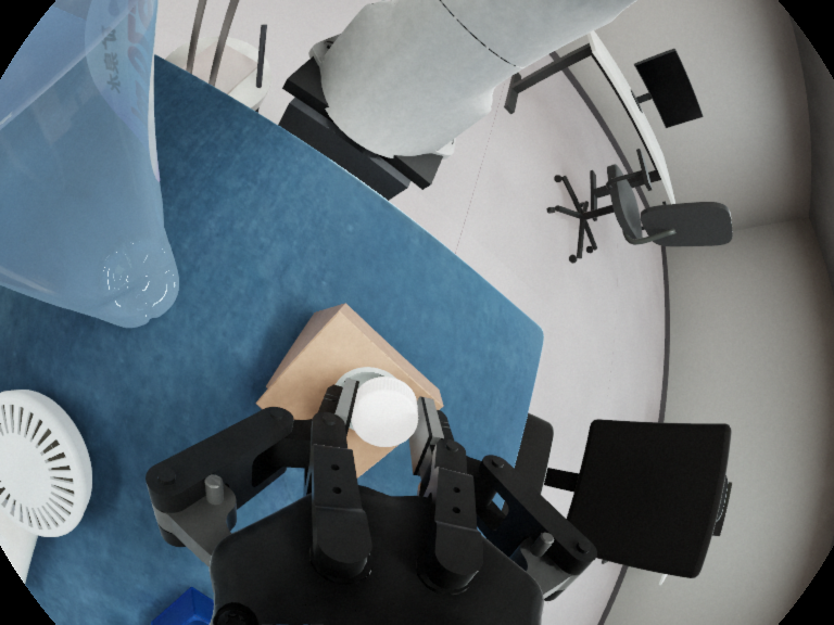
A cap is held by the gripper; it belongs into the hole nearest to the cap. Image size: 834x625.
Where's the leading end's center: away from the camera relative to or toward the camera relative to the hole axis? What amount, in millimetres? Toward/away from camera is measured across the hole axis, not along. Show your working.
Leading end at [384, 406], hole at [369, 402]
Gap along the axis ≈ 20.4 mm
Pushed straight in, it lands at [386, 389]
Its miss has a component of 15.4 px toward the camera
Scale that way ≈ 1.59 px/mm
Offset = 15.4 / 1.59 = 9.7 mm
Answer: Toward, 9.7 mm

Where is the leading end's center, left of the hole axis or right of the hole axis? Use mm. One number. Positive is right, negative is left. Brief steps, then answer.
Leading end at [384, 406], hole at [369, 402]
Gap along the axis ≈ 20.4 mm
Pushed straight in, it lands at [386, 389]
Its miss has a component of 15.3 px right
Scale that way ≈ 1.79 px/mm
Offset = 15.3 / 1.79 = 8.5 mm
Answer: 8.5

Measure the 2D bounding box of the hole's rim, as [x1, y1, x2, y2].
[336, 372, 401, 429]

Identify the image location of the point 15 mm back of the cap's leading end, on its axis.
[384, 420]

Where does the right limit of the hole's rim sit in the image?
[401, 406]

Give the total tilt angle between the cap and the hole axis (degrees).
2°
